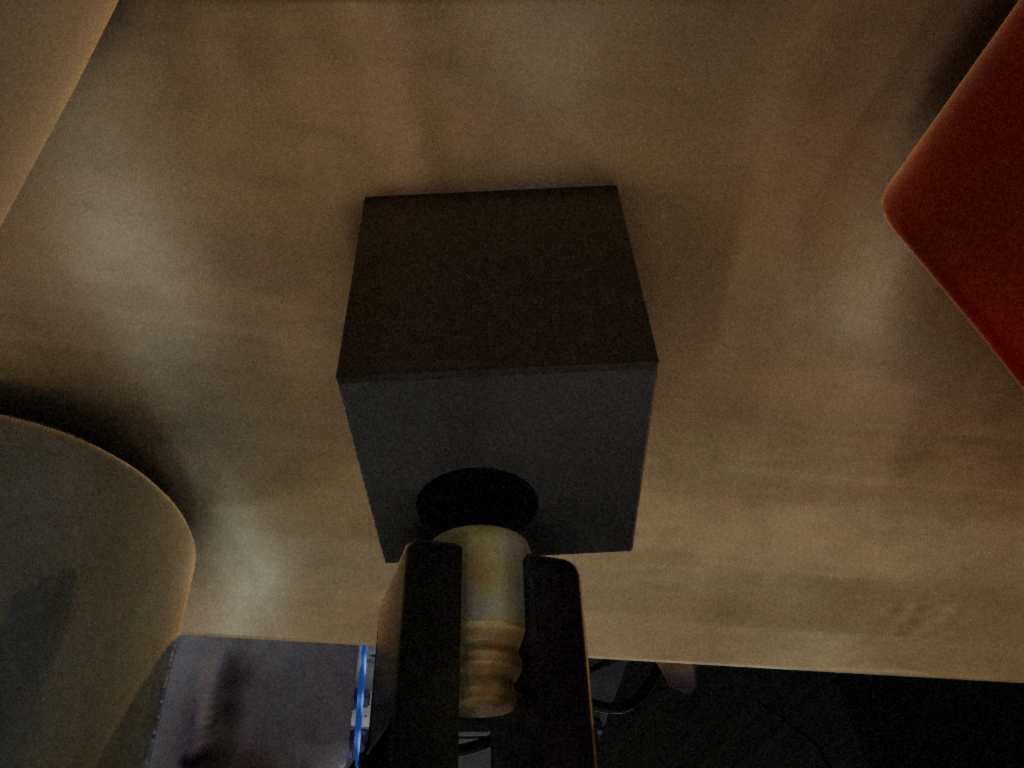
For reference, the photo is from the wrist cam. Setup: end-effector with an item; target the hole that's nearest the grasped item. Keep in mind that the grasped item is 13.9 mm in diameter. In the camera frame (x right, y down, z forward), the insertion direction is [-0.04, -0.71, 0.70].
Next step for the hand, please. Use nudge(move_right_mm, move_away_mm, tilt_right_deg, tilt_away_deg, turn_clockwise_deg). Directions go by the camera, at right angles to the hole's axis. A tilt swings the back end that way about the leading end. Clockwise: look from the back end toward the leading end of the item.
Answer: nudge(-0.2, -4.6, 1, -8, 0)
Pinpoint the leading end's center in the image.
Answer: (479, 545)
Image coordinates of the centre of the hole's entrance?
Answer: (477, 505)
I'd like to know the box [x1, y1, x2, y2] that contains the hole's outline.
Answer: [415, 467, 538, 540]
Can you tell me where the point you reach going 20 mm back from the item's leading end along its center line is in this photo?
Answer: (479, 702)
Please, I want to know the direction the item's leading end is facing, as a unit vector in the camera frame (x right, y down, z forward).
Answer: [-0.02, -0.80, 0.60]
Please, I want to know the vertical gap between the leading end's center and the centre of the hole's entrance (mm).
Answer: 3.1 mm
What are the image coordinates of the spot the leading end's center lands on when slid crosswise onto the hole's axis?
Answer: (477, 525)
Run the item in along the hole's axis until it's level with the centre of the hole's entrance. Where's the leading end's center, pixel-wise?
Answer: (479, 526)
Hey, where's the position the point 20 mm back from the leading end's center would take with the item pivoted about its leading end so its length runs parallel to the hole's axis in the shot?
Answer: (481, 694)
